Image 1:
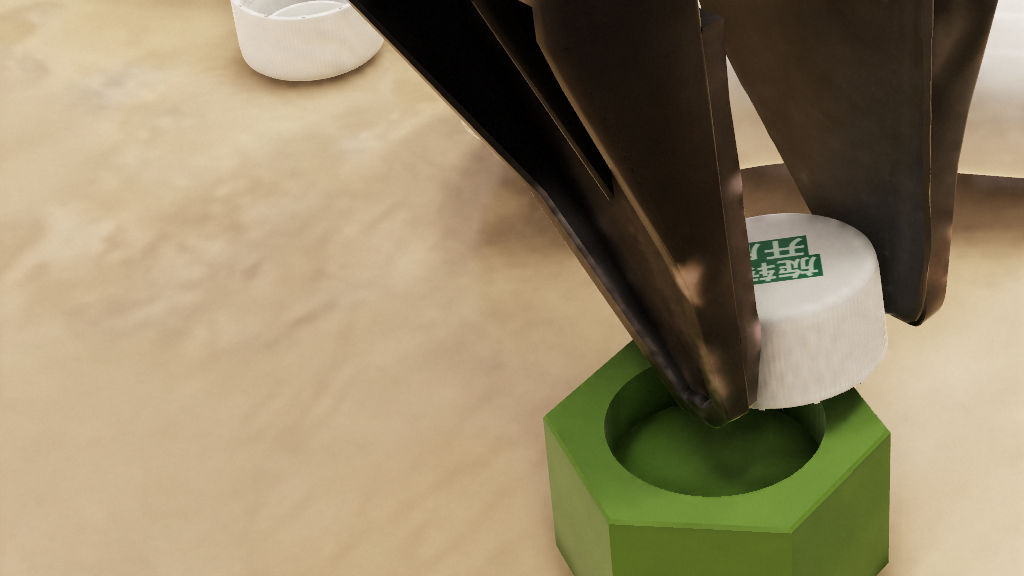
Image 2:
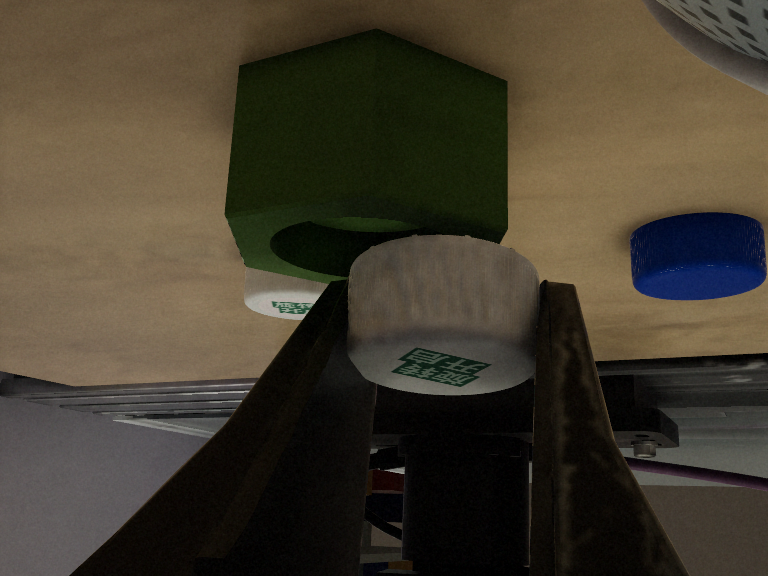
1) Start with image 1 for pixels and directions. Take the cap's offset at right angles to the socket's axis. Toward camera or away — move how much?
8.9 mm toward the camera.

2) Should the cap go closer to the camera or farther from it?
Closer

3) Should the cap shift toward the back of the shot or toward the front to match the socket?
Toward the front

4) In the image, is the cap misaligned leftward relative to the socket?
No

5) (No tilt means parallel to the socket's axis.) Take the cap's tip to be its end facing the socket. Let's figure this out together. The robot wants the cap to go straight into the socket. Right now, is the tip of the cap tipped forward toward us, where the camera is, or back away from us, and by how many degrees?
Forward toward us, 7.1 degrees.

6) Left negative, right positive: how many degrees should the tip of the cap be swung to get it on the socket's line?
-5.4°
